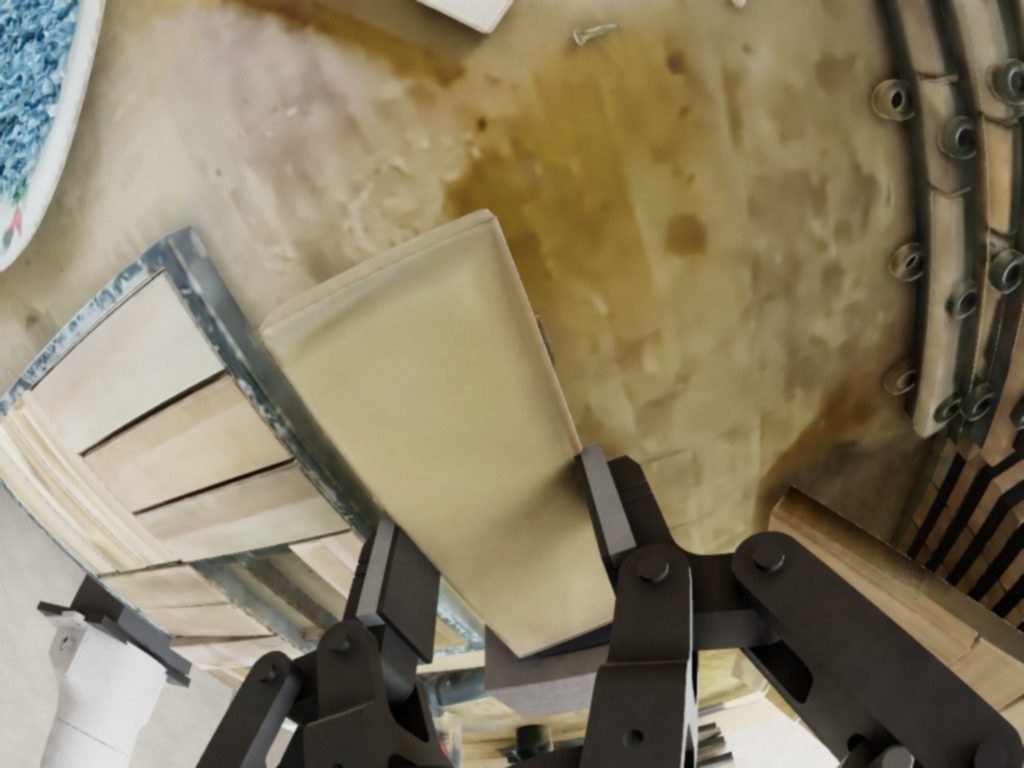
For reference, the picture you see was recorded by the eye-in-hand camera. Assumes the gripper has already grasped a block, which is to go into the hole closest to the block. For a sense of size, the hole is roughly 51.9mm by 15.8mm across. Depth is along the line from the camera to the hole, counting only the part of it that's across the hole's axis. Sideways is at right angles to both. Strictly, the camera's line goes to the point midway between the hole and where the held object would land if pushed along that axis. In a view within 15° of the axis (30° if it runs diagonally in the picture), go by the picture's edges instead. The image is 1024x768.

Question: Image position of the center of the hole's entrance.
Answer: [577, 632]

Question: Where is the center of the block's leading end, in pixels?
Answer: [573, 624]

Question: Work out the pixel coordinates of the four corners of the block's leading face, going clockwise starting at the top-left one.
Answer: [511, 634], [625, 587], [637, 610], [518, 659]

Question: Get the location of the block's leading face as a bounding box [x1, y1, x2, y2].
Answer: [511, 587, 637, 659]

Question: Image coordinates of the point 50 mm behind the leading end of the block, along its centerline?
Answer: [533, 559]

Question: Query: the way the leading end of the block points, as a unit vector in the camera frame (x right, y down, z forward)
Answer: [0.33, 0.77, 0.54]

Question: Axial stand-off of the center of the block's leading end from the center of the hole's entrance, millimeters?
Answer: 3.1 mm

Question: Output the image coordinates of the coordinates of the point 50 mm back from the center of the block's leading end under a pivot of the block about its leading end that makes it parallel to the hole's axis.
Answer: [530, 558]

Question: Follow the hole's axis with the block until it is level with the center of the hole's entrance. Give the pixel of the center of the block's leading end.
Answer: [575, 627]

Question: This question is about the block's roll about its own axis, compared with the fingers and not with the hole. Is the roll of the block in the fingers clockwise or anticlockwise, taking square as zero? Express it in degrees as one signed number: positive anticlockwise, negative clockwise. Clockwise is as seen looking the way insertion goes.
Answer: +8.4

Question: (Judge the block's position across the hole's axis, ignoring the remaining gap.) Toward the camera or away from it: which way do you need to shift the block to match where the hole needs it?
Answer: Toward

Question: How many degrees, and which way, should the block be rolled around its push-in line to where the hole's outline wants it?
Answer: 11.7° clockwise.

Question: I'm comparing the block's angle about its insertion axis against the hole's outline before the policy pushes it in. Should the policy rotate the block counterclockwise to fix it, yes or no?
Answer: No.

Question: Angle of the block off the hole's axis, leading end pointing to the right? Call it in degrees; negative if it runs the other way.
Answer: -0.7

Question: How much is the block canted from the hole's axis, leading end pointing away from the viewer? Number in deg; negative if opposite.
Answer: +0.7
